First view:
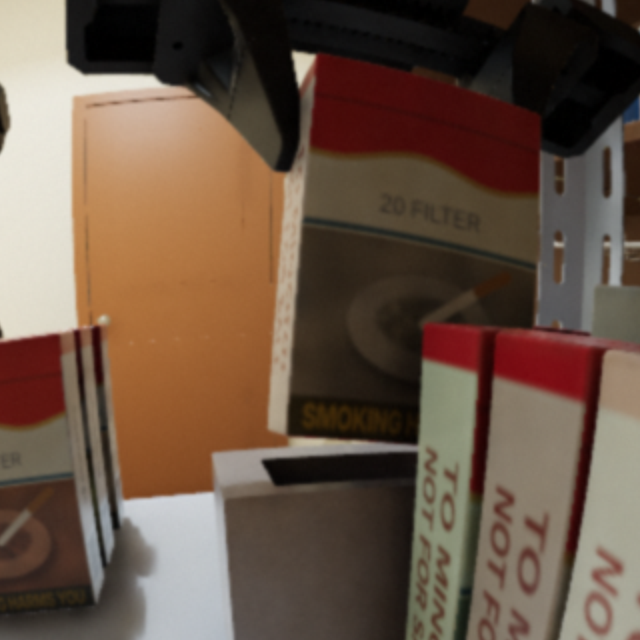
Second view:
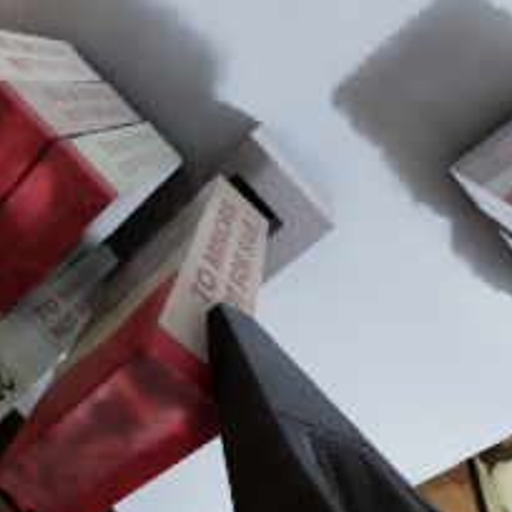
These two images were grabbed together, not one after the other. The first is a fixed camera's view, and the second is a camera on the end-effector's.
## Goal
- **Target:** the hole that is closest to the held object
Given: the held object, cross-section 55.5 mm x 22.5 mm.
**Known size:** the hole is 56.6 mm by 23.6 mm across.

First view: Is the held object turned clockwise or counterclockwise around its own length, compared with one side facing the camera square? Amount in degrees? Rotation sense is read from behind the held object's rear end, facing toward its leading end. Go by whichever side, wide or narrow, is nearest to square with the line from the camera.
counterclockwise, 22 deg
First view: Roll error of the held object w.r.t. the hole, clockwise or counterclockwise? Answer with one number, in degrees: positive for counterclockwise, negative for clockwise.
+1
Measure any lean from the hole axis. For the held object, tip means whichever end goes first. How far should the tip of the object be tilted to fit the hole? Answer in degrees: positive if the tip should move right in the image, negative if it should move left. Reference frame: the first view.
+3°
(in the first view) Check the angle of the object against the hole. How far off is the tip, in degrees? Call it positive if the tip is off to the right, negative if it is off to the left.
-3°
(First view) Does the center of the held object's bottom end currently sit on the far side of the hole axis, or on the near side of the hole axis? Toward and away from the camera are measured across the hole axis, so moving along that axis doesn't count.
near side
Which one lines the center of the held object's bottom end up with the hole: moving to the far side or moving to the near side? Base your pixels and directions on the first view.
far side
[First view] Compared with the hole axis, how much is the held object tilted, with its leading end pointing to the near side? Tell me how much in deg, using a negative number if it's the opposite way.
+10
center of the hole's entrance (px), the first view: (385, 464)
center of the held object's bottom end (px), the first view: (394, 441)
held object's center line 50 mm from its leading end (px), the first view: (410, 232)
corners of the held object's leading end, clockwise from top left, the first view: (266, 431), (475, 447), (522, 456), (285, 437)
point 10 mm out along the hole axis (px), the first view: (386, 423)
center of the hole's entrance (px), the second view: (200, 252)
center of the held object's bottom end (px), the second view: (187, 250)
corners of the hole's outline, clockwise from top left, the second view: (124, 277), (236, 171), (284, 224), (168, 323)
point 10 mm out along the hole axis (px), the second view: (194, 260)
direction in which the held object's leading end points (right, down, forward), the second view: [0.17, -0.47, 0.86]
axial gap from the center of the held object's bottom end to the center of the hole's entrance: 7 mm
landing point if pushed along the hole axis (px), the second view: (191, 245)
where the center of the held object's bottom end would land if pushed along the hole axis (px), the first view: (393, 468)
